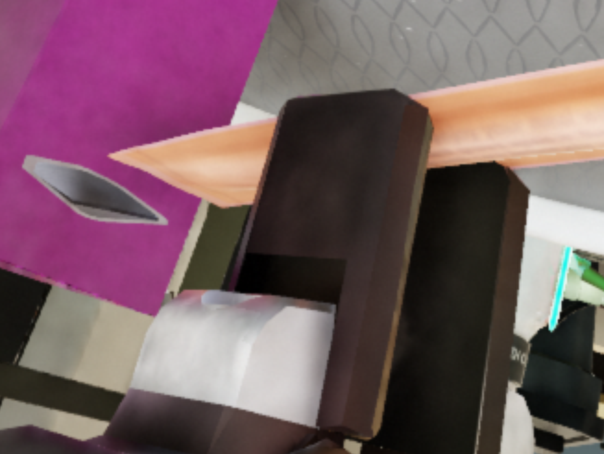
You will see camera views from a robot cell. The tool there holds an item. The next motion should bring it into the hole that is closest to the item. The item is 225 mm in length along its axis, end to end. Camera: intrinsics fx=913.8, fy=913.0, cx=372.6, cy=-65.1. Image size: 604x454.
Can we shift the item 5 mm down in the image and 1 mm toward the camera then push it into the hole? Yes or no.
No. Tilt the item's rear end 11 deg down in the image and 2 deg toward the camera, pivoting on its leading end. Then make that move, and guide it straight in.
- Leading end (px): (167, 181)
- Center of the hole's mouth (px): (98, 198)
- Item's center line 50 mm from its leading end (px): (414, 145)
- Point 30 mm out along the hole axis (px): (207, 218)
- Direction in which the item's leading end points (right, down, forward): [-0.80, 0.25, 0.55]
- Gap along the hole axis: 17 mm
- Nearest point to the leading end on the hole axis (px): (156, 208)
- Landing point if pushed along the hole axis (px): (109, 172)
